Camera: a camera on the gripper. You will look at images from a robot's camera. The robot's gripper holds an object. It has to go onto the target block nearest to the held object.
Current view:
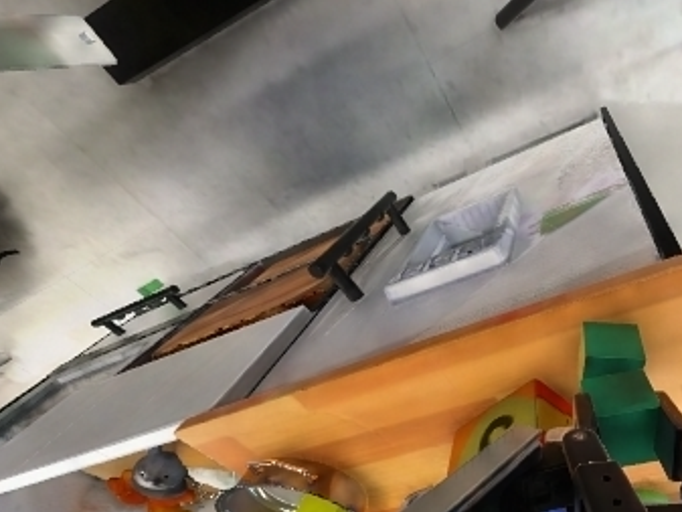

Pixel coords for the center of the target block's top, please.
(611, 380)
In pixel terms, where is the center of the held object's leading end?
(614, 399)
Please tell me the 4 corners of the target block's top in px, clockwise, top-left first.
(585, 356), (647, 359), (635, 402), (578, 399)
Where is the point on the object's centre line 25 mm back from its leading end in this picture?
(625, 434)
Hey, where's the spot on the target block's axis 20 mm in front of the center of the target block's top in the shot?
(615, 410)
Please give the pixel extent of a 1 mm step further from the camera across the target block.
1.5
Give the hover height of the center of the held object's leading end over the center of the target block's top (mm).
13.2 mm
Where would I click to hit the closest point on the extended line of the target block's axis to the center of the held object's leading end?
(614, 399)
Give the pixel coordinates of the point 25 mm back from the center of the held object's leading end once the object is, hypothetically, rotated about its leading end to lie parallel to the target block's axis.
(620, 442)
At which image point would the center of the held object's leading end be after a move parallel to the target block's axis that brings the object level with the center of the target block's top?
(611, 380)
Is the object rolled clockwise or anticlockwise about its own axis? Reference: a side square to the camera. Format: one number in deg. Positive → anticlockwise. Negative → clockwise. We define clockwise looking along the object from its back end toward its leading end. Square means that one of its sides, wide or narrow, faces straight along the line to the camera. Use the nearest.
-10
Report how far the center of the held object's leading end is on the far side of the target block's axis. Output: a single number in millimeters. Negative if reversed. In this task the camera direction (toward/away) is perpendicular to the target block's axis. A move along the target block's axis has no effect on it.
0.0
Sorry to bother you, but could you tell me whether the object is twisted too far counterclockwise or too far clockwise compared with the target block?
Counterclockwise
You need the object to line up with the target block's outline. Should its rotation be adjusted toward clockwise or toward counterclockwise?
It should be adjusted toward clockwise.
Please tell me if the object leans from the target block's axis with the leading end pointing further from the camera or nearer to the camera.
Further
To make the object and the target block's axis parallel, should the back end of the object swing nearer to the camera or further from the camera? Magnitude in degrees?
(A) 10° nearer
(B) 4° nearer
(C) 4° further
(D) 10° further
D
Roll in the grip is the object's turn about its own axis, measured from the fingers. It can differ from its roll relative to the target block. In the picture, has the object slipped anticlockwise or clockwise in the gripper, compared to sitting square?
anticlockwise
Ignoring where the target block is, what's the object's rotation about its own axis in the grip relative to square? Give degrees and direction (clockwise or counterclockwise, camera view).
9° counterclockwise
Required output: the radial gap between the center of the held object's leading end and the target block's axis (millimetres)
0.1 mm
